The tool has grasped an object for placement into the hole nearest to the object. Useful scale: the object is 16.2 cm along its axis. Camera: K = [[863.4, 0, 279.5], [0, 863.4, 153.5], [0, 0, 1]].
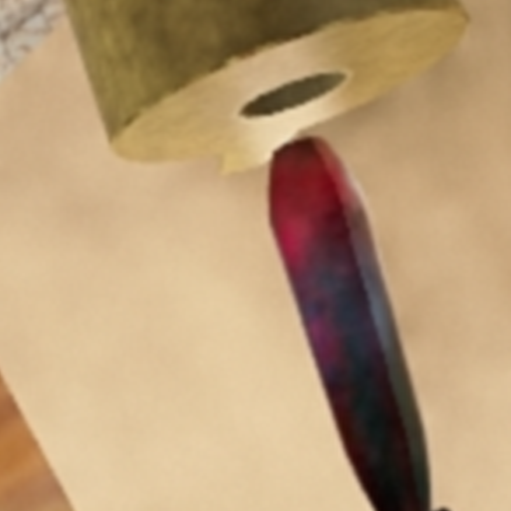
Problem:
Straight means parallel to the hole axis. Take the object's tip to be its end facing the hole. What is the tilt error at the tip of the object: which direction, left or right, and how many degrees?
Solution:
Right, 3°

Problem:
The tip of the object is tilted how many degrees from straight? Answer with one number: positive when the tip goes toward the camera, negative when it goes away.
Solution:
-10°

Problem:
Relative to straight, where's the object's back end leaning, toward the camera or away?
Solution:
It's leaning toward the camera.

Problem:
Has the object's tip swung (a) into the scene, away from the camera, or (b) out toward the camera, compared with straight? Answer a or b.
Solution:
a

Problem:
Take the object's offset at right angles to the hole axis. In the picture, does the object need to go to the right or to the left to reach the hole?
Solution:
It needs to go to the right.
